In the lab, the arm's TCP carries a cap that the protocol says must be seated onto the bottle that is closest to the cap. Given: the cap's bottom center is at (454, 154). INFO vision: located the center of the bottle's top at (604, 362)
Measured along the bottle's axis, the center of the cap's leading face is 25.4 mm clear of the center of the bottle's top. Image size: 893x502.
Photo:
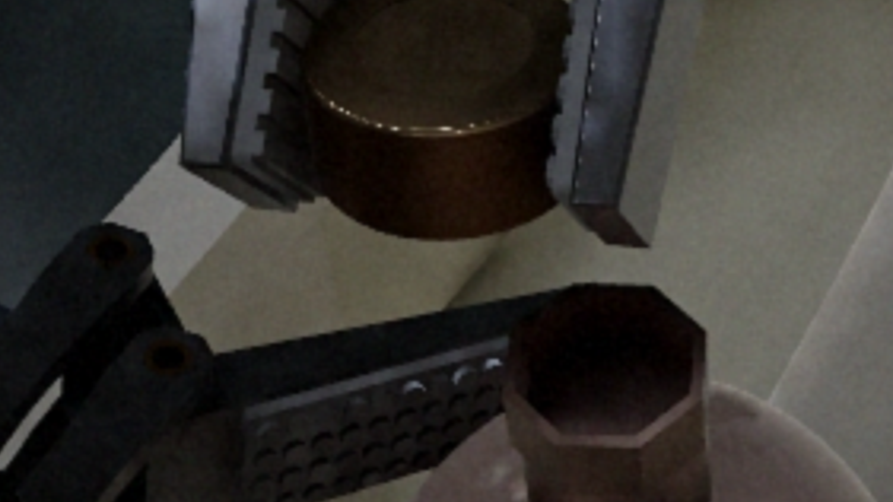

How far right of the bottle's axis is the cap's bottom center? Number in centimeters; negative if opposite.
-1.3

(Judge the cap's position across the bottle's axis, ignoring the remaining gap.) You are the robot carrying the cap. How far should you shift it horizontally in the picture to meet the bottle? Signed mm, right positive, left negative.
+13 mm

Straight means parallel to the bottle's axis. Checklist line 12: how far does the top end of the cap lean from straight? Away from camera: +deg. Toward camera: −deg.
10°

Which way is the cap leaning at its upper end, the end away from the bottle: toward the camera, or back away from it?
Back away from it

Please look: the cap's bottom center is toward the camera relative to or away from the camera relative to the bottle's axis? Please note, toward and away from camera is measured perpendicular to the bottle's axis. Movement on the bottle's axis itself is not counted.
away

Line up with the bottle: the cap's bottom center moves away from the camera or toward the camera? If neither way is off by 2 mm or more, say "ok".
toward

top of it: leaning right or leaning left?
right

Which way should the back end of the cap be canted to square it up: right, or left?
It should be canted left.
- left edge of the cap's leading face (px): (313, 168)
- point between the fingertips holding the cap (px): (429, 178)
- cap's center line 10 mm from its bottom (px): (447, 78)
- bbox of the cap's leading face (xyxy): [313, 73, 593, 244]
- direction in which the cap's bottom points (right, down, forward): [-0.02, 0.78, 0.62]
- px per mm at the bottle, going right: 9.0
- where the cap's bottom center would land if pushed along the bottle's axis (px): (481, 302)
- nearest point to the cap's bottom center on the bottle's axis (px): (588, 216)
